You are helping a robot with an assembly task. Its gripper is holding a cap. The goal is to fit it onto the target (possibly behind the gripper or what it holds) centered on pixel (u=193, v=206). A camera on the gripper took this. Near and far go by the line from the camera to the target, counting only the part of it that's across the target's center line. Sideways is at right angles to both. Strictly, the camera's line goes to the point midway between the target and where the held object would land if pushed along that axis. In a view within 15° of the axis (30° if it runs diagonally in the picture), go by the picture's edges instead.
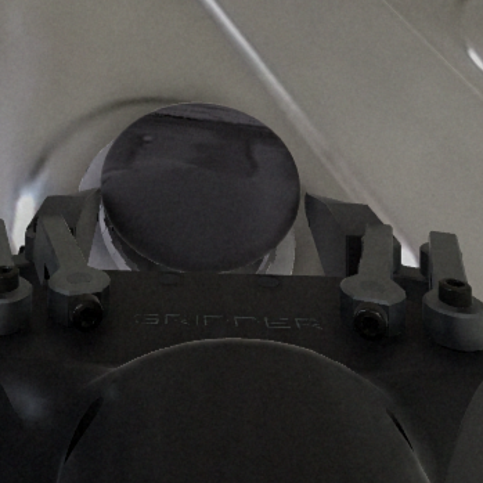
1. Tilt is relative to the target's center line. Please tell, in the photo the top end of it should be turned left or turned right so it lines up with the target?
right
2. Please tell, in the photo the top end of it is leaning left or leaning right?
left
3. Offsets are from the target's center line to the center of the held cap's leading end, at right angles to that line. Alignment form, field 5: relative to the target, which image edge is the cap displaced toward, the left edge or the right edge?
Left edge
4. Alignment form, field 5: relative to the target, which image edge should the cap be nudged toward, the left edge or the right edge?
Right edge
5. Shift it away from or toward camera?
Toward
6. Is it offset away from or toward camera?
Away
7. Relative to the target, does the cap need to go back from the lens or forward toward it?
Forward toward the lens, 3 mm.
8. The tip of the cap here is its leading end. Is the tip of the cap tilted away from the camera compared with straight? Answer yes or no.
no
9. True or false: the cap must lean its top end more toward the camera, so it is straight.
True
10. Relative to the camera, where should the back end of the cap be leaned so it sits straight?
Toward the camera
